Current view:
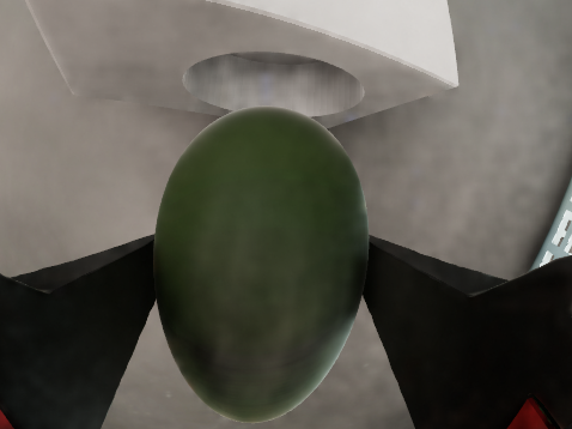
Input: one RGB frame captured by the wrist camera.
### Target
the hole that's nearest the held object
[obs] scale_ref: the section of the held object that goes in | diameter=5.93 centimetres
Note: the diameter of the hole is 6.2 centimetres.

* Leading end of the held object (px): [272, 110]
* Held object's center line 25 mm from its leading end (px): [266, 188]
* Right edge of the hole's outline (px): [360, 101]
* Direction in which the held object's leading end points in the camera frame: [0.08, -0.99, 0.13]
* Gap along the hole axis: 8.4 mm
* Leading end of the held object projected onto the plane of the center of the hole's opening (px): [274, 86]

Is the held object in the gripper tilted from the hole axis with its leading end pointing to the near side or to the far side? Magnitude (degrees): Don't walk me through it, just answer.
0.9 deg to the far side

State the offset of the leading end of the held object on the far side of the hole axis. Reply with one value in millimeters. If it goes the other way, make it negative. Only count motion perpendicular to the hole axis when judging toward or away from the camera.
-5.7

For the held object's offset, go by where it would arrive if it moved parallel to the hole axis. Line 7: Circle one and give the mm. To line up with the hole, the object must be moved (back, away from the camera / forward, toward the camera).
Back, away from the camera, 5.7 mm

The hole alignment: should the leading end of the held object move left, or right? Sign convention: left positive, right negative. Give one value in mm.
0.4
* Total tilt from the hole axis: 0.9 deg
